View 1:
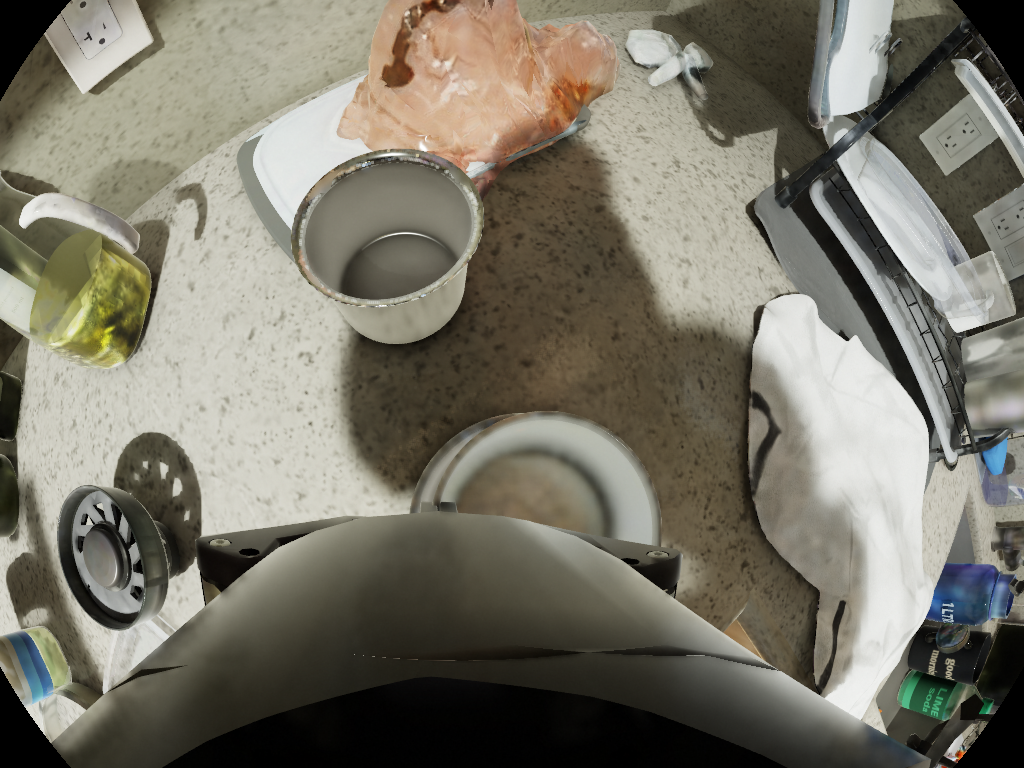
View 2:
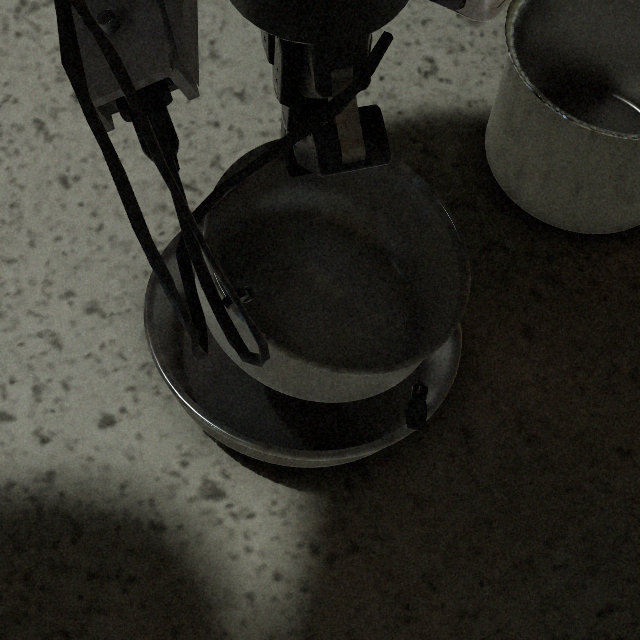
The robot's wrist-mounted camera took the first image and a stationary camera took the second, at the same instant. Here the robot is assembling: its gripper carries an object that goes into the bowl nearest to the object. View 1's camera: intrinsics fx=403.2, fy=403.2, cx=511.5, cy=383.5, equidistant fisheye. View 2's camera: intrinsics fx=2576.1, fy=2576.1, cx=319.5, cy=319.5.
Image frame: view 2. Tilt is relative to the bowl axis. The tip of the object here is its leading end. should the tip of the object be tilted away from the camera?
no
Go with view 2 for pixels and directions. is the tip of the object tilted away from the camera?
yes
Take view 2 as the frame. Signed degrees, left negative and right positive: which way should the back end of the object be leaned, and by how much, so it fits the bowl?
-9°
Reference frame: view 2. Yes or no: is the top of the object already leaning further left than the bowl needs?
no
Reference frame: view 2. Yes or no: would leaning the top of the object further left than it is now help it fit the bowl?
yes
